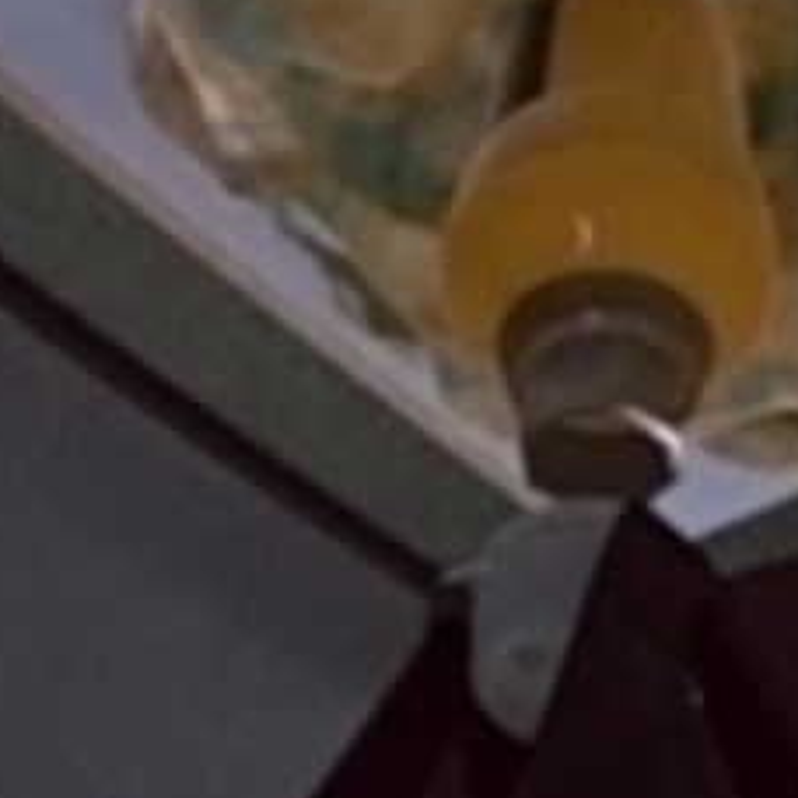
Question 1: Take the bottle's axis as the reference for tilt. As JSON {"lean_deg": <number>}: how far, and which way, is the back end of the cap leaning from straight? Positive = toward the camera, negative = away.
{"lean_deg": 9}

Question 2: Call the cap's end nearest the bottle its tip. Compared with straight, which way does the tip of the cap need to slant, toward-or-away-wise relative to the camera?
Toward the camera

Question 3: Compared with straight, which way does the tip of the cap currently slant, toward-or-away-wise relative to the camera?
Away from the camera
